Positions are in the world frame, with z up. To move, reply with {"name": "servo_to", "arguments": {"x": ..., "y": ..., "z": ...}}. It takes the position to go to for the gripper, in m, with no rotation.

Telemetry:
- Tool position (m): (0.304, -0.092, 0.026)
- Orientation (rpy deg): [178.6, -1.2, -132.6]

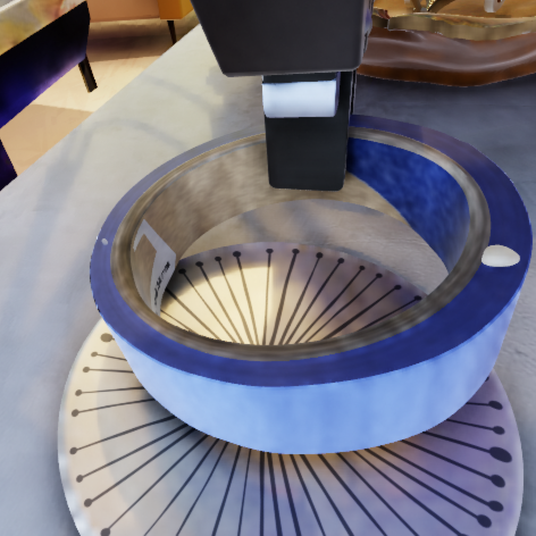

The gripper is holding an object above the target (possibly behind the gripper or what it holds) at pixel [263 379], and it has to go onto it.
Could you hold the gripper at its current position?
{"name": "servo_to", "arguments": {"x": 0.304, "y": -0.092, "z": 0.026}}
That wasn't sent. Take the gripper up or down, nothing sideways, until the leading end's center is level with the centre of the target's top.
{"name": "servo_to", "arguments": {"x": 0.304, "y": -0.092, "z": 0.019}}
